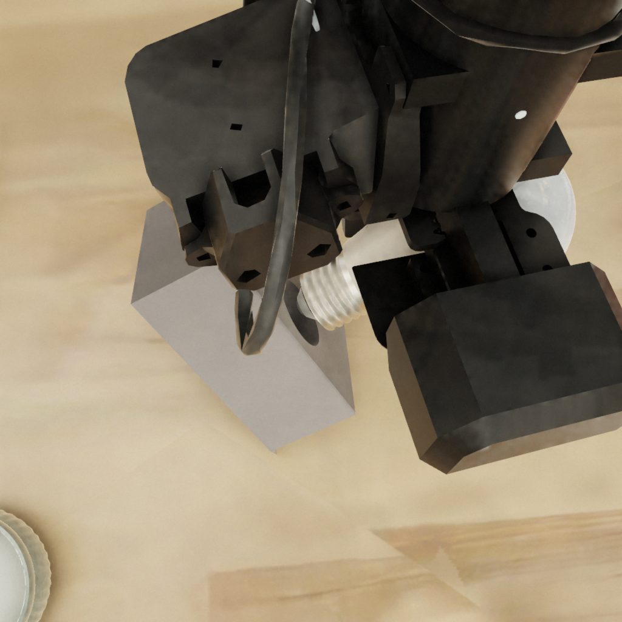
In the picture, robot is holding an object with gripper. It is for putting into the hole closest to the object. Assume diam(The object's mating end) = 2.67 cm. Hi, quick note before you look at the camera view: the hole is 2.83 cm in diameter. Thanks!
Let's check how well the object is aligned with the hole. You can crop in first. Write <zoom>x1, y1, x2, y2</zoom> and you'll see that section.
<zoom>170, 190, 410, 430</zoom>
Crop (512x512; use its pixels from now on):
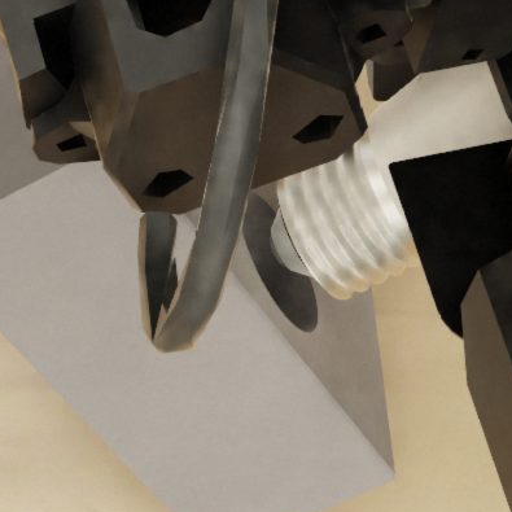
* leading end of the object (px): (277, 251)
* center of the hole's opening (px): (279, 261)
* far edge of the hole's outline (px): (299, 251)
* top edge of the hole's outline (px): (245, 191)
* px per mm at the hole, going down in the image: 5.5
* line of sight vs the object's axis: 72°
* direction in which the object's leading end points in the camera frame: [-0.86, 0.42, 0.31]
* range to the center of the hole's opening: 33.3 cm
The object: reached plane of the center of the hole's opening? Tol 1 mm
yes
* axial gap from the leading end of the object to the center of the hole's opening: 0.2 mm
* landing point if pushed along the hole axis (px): (276, 252)
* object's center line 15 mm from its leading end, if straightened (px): (349, 216)
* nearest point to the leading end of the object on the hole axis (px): (279, 260)
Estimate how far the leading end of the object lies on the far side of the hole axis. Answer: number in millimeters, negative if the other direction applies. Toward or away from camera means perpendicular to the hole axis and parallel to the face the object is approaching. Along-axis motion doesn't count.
+1.2
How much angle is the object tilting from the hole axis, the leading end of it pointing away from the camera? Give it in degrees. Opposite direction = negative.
+1
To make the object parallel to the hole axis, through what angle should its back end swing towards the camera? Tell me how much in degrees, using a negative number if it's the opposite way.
-1
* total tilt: 1°
